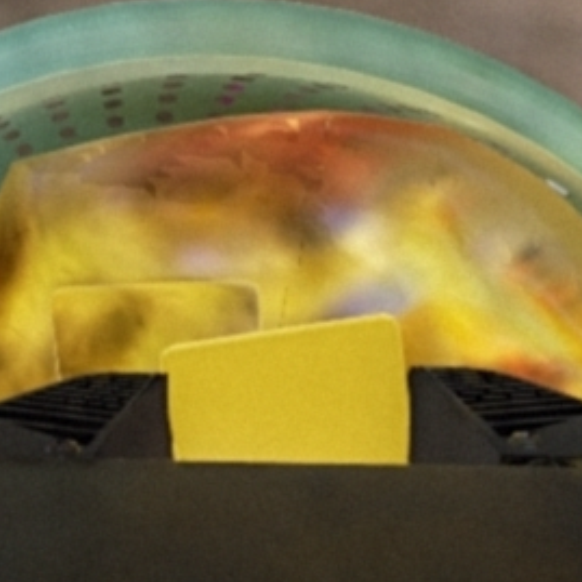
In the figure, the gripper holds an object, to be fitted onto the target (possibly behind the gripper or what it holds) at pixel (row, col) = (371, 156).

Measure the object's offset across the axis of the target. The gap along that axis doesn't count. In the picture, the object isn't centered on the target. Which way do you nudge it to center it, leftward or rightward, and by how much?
Leftward, 26 mm
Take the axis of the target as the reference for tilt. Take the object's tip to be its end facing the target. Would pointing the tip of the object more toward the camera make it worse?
No
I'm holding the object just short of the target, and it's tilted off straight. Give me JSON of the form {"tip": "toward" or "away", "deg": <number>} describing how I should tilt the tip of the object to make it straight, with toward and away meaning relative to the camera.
{"tip": "toward", "deg": 14}
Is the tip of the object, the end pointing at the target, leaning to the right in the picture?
Yes
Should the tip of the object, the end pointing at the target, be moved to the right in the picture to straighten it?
No
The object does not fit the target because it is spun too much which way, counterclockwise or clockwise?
counterclockwise
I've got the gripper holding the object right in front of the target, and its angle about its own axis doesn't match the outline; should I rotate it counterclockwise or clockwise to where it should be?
Rotate it 7° clockwise.
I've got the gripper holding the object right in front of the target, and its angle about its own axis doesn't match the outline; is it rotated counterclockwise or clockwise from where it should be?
It's rotated 7° counterclockwise from where it should be.
